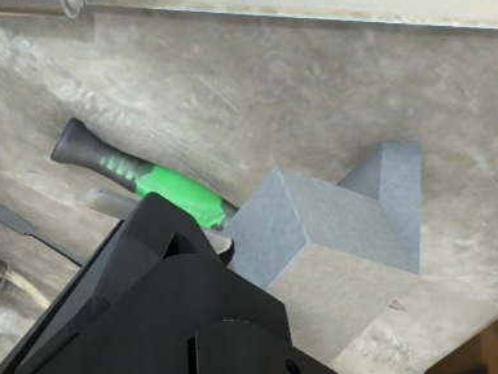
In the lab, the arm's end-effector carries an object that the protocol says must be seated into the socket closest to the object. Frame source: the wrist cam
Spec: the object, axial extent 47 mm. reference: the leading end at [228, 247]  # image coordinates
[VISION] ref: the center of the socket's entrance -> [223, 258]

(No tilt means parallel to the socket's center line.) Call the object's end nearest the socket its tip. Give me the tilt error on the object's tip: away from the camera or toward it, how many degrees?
Away from the camera, 10°
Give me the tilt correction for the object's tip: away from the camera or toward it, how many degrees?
Toward the camera, 10°
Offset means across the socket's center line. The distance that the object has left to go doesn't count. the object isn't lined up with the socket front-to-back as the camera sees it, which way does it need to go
back, away from the camera
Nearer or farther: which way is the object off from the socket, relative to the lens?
Nearer
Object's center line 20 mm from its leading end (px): [173, 227]
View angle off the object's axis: 47°
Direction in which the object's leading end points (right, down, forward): [0.71, 0.36, 0.61]
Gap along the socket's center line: 3 mm
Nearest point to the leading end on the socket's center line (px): [216, 256]
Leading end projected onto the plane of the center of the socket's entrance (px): [236, 250]
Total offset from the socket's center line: 6 mm
